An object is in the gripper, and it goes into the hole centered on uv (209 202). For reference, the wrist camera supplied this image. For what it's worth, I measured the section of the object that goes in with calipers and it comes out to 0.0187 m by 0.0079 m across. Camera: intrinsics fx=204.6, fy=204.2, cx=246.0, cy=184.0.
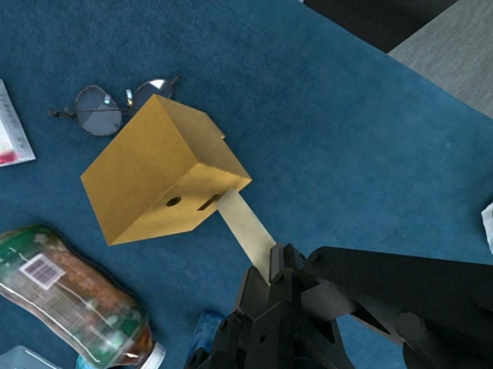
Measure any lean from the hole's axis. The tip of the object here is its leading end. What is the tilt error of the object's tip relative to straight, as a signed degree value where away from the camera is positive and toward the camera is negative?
+10°
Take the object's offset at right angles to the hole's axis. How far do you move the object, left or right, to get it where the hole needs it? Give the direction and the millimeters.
12.5 mm left
